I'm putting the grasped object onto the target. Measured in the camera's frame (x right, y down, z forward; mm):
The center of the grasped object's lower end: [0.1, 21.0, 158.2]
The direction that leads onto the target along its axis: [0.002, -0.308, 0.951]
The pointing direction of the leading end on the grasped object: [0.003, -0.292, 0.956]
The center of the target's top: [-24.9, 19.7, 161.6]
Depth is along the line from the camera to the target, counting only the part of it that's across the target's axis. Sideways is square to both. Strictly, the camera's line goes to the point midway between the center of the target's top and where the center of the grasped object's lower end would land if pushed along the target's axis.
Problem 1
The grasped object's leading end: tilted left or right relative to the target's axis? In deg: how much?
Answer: Right, 0.2°

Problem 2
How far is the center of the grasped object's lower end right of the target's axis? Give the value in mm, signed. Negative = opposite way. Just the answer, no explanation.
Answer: 24.6

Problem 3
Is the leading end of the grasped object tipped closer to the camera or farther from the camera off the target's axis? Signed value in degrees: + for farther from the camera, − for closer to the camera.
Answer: 0.9
